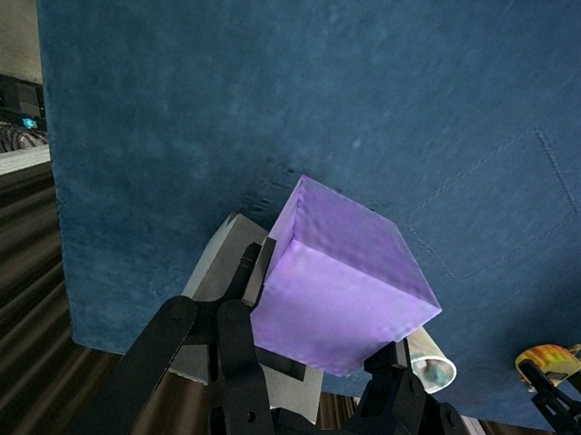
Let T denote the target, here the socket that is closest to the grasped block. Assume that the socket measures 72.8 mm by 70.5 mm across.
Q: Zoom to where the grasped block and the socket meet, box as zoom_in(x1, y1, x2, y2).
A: zoom_in(160, 135, 460, 435)
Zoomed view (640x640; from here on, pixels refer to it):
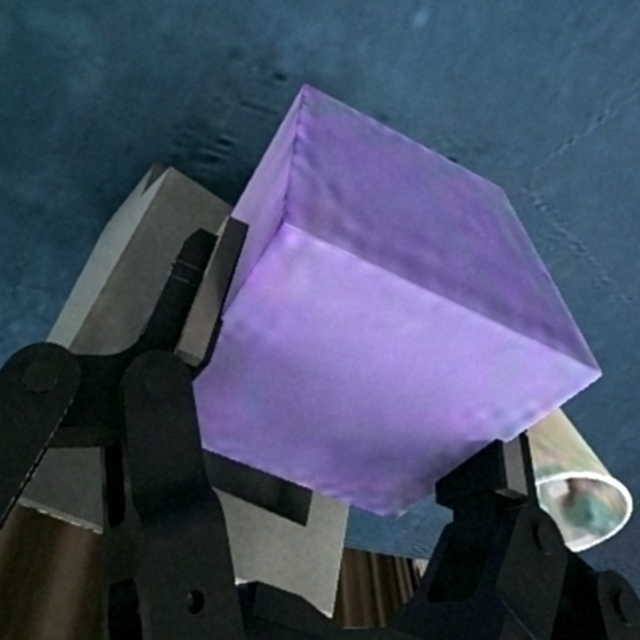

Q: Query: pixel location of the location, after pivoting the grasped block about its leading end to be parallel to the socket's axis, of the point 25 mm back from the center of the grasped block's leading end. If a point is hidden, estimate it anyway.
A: (340, 353)

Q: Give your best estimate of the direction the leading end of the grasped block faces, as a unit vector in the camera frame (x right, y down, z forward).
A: [-0.45, 0.74, 0.50]

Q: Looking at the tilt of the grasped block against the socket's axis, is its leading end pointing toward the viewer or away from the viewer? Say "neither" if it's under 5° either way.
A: neither

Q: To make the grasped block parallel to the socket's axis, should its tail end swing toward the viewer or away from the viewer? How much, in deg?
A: 1° toward

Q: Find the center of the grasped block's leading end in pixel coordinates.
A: (288, 365)

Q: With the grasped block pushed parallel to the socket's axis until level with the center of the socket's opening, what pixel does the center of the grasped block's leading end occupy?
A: (248, 375)

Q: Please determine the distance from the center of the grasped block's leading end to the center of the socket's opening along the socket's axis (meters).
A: 0.0237

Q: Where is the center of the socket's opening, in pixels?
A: (250, 375)

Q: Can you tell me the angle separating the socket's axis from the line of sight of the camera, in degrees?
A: 33

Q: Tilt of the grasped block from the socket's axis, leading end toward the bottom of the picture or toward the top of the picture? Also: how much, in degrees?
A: 24° down

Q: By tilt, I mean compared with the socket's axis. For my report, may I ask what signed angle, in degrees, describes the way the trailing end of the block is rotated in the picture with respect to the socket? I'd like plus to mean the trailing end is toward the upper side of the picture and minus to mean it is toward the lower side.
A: +24°

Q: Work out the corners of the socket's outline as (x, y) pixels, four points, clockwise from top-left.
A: (201, 240), (344, 329), (305, 528), (110, 442)
